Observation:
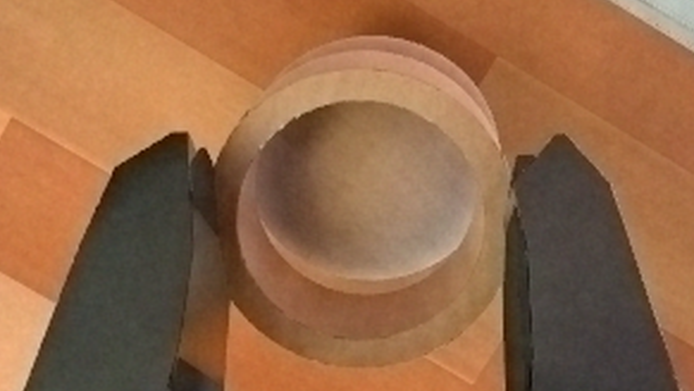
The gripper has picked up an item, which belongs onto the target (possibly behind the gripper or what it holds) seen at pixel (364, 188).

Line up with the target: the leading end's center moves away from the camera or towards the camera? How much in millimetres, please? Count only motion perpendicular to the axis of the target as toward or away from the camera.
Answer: away, 0.2 mm
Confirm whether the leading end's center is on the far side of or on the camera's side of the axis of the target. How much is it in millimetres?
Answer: camera's side, 0.2 mm
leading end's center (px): [365, 188]
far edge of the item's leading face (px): [343, 320]
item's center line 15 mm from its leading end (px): [360, 221]
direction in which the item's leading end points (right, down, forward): [0.01, -0.15, 0.99]
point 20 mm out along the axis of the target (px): [356, 231]
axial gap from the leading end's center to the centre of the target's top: 1.1 mm
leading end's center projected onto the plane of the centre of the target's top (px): [366, 186]
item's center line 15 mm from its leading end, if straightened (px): [360, 220]
